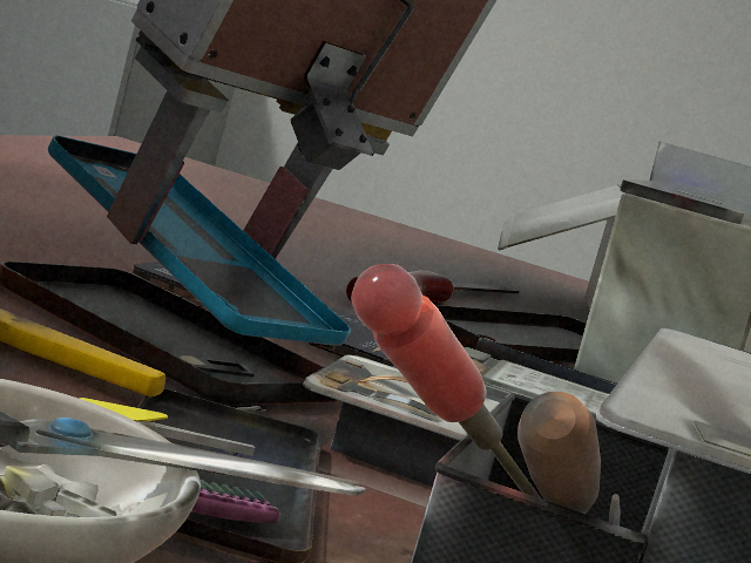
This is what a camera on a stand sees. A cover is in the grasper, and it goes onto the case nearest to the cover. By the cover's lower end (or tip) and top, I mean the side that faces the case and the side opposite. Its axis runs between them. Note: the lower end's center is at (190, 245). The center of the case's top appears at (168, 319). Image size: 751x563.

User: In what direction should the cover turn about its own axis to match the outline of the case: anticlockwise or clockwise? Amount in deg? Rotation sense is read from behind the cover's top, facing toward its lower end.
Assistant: 1° anticlockwise

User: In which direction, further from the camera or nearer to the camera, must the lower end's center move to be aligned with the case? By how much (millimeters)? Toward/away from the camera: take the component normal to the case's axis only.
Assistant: Unclear from this view: somewhere between 20.0 mm nearer and 10.0 mm nearer. A closer look or another angle would help.

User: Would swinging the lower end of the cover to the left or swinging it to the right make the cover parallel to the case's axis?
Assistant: Right

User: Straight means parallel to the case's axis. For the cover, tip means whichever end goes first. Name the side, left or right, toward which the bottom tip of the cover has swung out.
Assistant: left

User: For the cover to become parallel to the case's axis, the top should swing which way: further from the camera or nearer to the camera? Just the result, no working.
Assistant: Further

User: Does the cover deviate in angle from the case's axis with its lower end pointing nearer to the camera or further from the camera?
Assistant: Further
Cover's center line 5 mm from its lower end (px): (194, 236)
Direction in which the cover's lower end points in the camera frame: [-0.47, 0.84, 0.27]
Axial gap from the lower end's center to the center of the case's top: 33.8 mm
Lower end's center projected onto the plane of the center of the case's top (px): (172, 314)
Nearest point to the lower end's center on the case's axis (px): (185, 249)
